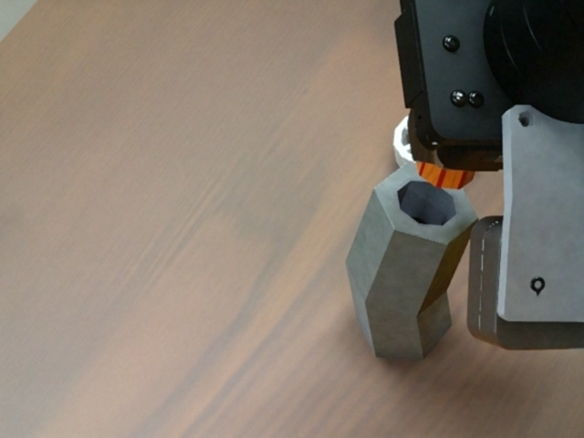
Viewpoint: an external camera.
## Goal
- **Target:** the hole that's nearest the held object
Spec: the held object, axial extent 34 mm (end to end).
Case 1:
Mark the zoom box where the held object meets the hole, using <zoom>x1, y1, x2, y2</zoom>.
<zoom>350, 130, 480, 260</zoom>
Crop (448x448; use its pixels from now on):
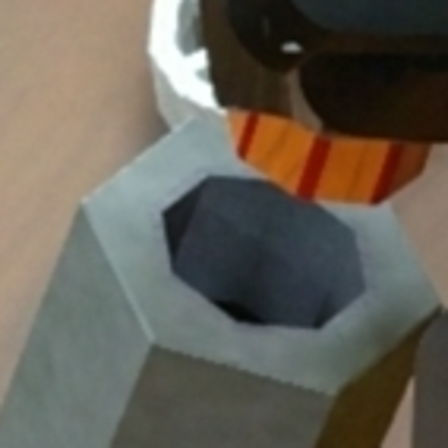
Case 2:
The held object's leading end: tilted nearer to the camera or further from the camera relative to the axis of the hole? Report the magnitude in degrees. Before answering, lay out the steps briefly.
If it were straight, the held object would be seen about 48° from end-on
It's seen about 53° from end-on
Its back end leans 53 - 48 = 5° further from the camera, so its leading end points nearer to the camera
Answer: 5° nearer
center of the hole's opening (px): x=263, y=251
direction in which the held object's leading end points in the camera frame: [-0.22, 0.75, 0.63]
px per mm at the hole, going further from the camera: 6.2
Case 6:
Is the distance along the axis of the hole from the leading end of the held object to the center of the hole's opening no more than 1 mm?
no
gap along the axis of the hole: 19.9 mm
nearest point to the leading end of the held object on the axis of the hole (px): x=314, y=129
